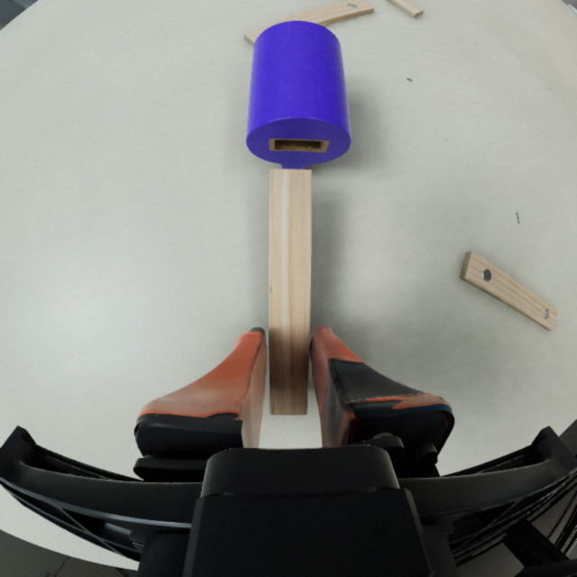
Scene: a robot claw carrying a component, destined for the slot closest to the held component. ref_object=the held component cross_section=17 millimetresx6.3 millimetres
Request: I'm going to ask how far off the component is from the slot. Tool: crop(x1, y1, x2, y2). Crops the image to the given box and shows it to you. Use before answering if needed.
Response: crop(180, 80, 410, 310)
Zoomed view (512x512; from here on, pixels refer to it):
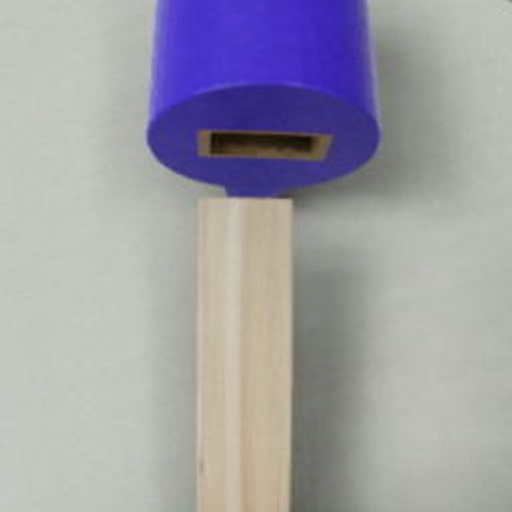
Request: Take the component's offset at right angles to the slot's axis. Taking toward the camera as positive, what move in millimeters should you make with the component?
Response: 5.9 mm
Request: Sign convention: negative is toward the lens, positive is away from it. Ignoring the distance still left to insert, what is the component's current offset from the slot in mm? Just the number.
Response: 5.9
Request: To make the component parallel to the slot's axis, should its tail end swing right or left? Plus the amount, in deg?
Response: right, 1°
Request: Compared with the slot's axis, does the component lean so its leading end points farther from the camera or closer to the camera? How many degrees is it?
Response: closer, 6°
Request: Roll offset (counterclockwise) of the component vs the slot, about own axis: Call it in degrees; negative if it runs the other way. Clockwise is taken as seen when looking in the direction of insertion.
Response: +3
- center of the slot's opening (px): [263, 145]
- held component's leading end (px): [246, 201]
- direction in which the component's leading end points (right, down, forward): [0.01, -0.99, -0.12]
